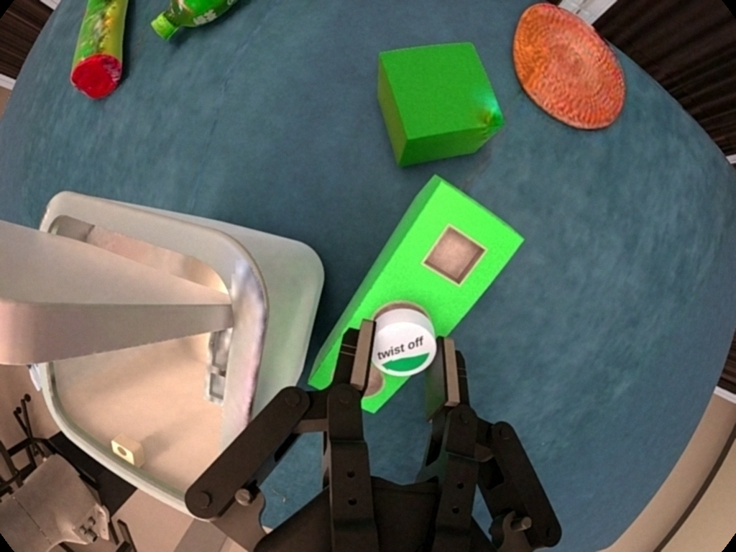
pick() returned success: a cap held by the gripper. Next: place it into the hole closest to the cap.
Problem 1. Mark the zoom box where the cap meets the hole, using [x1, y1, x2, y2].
[330, 230, 490, 390]
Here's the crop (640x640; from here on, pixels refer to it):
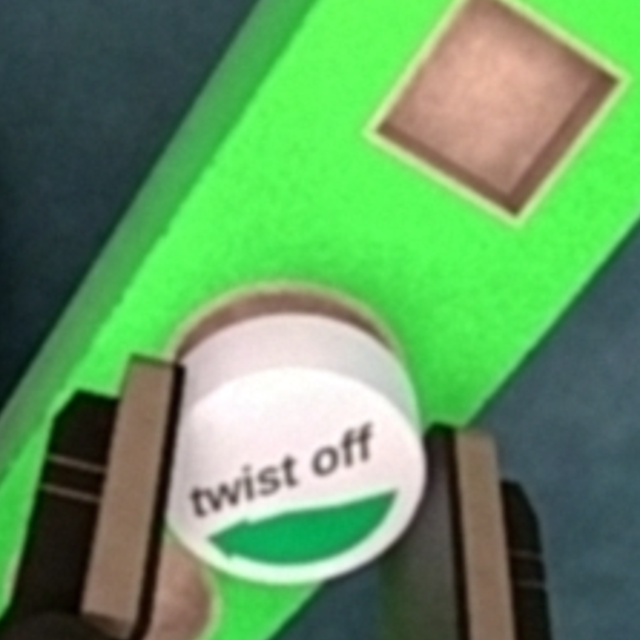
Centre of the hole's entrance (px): (283, 389)
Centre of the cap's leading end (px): (287, 426)
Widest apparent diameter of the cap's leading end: 260 px
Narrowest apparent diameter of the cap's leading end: 212 px
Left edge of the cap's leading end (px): (156, 429)
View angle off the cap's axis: 35°
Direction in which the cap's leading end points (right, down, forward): [0.05, -0.40, 0.92]
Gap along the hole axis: 26.8 mm
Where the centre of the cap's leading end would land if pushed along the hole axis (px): (286, 315)
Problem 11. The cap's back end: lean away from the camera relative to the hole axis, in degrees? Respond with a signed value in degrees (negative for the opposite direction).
-2
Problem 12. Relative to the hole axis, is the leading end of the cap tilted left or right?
Left
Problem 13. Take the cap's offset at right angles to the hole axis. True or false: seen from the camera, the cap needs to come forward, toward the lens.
False
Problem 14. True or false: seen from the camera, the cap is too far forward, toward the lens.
True
